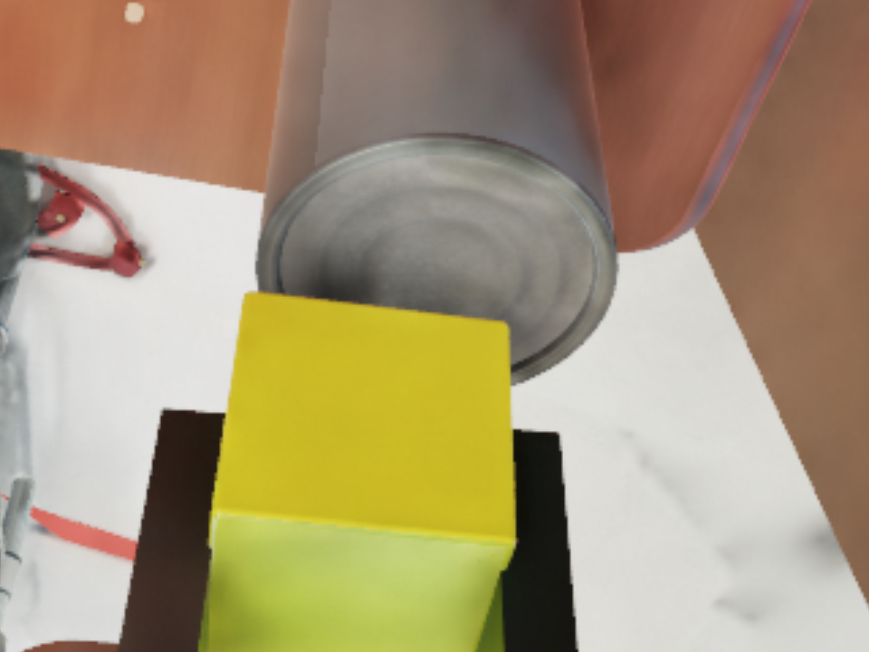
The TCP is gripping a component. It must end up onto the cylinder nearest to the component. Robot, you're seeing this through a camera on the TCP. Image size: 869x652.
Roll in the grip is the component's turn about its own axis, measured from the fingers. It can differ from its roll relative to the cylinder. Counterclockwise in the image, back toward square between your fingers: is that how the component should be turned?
Yes

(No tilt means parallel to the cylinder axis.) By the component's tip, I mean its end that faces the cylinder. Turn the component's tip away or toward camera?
away

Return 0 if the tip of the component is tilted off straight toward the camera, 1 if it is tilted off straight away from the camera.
0

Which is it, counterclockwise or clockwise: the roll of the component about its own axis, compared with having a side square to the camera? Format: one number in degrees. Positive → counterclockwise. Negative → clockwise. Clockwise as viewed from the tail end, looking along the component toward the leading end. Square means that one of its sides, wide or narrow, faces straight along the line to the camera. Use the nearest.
-5

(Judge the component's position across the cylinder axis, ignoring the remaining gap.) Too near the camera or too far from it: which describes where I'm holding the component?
Too far from it.

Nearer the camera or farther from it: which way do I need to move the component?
Nearer the camera.
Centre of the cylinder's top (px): [437, 276]
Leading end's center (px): [360, 391]
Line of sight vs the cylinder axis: 44°
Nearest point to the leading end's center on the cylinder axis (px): [437, 360]
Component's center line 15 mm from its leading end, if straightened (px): [355, 497]
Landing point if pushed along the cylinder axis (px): [364, 307]
